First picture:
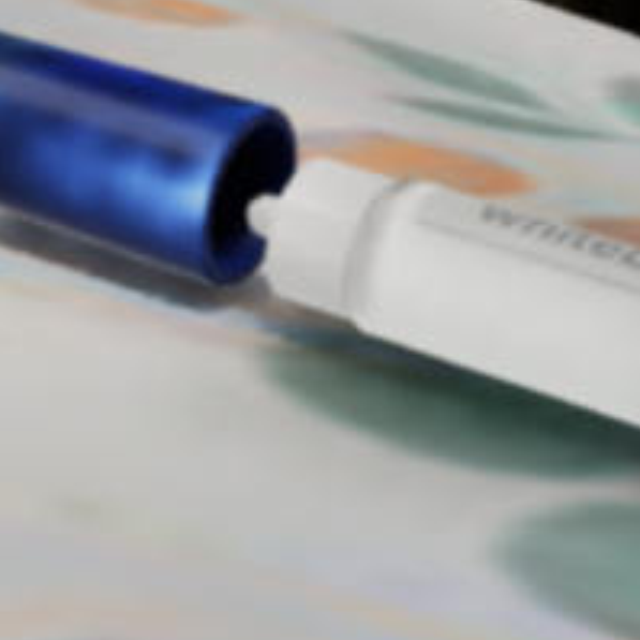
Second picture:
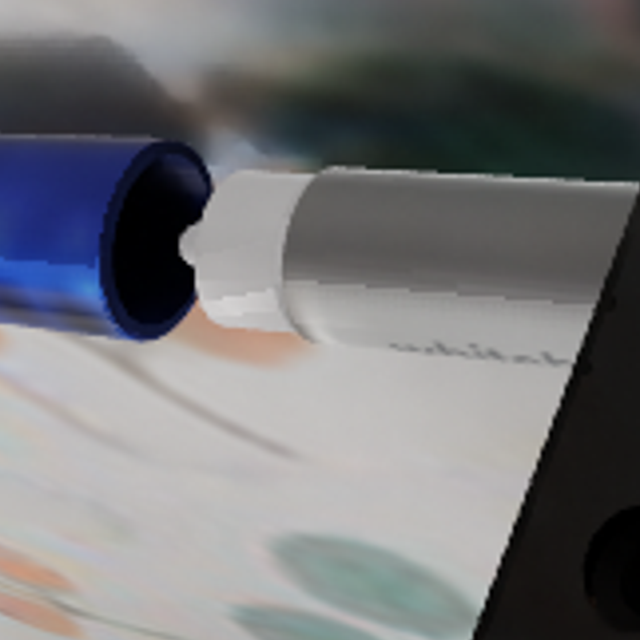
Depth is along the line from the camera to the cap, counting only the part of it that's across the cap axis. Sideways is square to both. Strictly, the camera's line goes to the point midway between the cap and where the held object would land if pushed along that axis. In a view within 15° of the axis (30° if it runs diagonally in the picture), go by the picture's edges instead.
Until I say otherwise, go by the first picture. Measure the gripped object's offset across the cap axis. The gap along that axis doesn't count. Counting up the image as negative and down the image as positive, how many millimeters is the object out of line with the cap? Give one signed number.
+0.9 mm

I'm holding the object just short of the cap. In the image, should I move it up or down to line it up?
up

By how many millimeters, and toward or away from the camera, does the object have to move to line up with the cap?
1.4 mm away from the camera.

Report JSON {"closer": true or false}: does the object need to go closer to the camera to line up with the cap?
{"closer": false}
